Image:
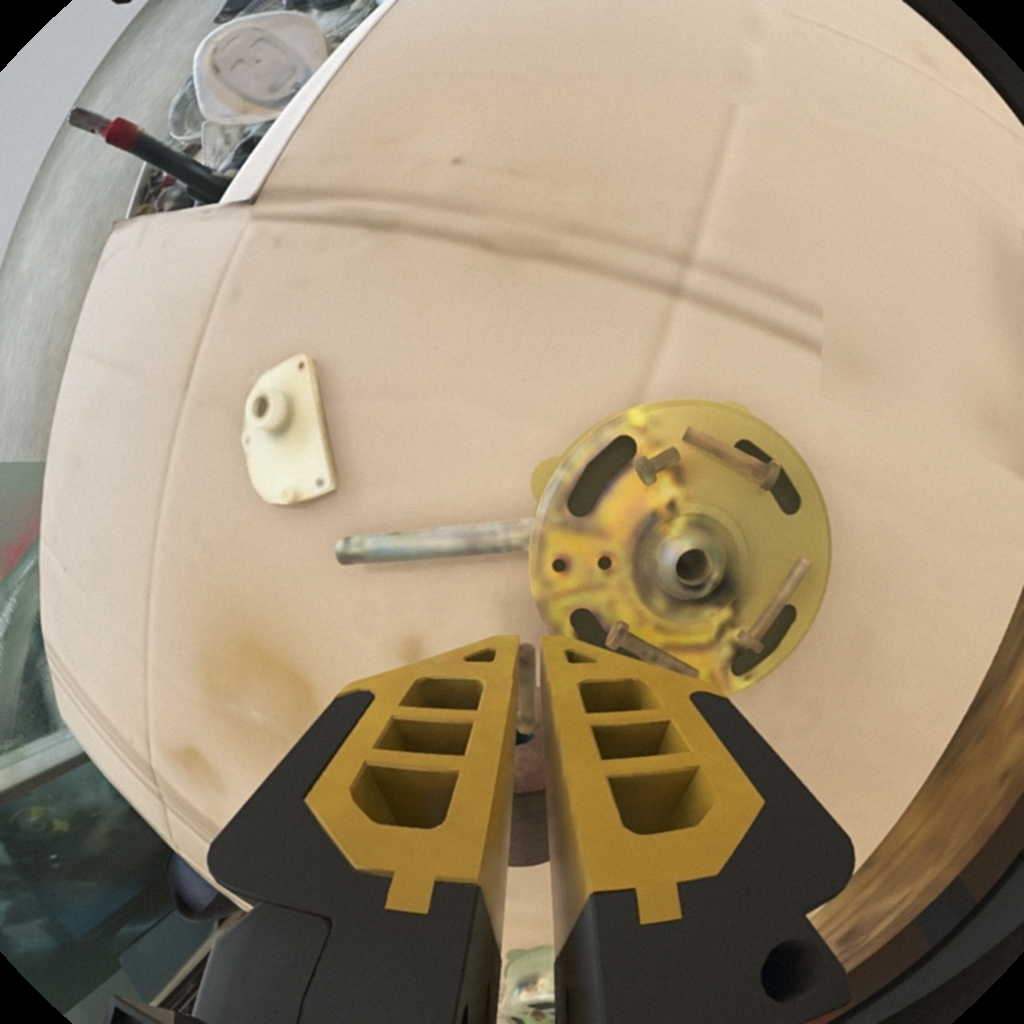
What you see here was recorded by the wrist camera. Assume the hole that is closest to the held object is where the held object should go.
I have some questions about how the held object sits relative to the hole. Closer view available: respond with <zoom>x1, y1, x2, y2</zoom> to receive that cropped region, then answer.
<zoom>410, 620, 600, 810</zoom>
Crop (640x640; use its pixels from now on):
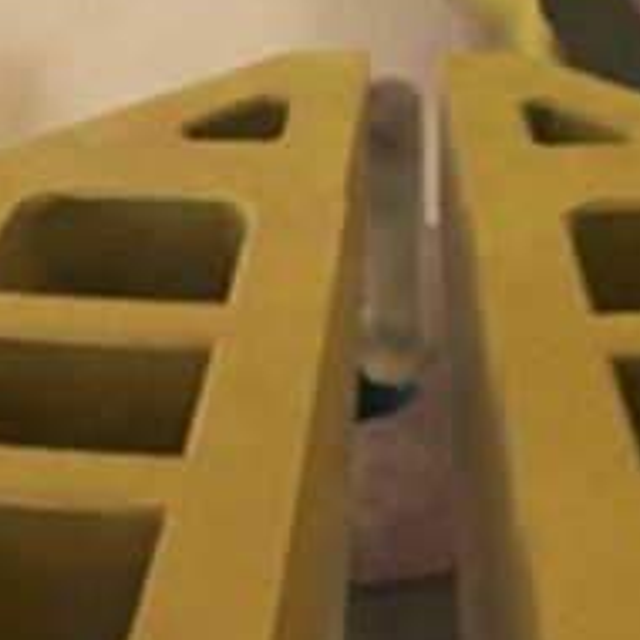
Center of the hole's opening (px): (359, 380)
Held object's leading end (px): (401, 350)
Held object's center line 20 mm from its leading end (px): (392, 143)
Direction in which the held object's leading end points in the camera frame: [0.05, 0.91, 0.42]
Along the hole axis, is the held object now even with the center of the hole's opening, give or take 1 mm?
No
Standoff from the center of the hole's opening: 5 mm
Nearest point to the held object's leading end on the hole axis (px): (357, 333)
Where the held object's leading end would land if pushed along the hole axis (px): (401, 397)
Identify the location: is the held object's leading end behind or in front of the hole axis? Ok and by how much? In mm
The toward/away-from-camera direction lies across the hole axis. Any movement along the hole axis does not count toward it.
In front, 2 mm
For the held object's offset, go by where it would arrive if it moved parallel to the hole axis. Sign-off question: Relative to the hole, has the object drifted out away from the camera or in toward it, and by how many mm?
In toward the camera, 2 mm
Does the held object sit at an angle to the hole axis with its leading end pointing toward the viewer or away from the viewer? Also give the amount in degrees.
Away, 6 deg
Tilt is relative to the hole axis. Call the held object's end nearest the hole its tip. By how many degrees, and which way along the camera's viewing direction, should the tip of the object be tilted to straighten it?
6° toward the camera
